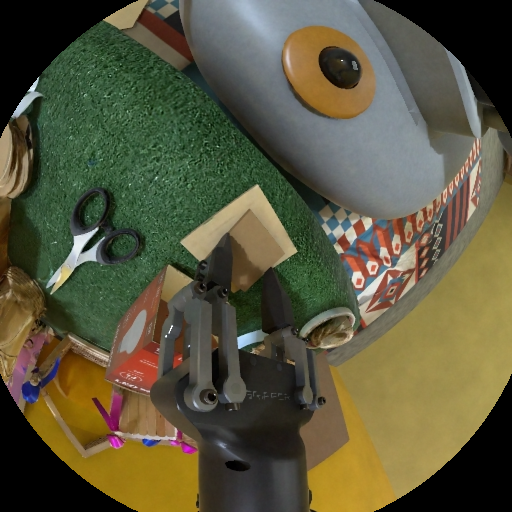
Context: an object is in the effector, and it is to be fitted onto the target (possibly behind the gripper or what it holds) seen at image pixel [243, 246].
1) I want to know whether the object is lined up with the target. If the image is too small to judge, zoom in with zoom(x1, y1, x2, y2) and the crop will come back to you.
zoom(140, 190, 340, 390)
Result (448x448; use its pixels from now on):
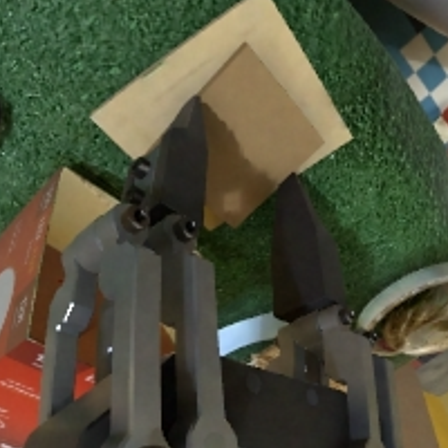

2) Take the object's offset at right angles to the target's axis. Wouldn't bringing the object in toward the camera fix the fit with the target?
Yes

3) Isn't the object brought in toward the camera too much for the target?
No

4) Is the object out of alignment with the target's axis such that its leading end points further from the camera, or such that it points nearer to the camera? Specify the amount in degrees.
further, 2 degrees
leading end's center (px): (237, 142)
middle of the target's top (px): (232, 127)
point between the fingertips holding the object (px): (242, 136)
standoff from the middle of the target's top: 1.7 mm
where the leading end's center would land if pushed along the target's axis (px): (236, 139)
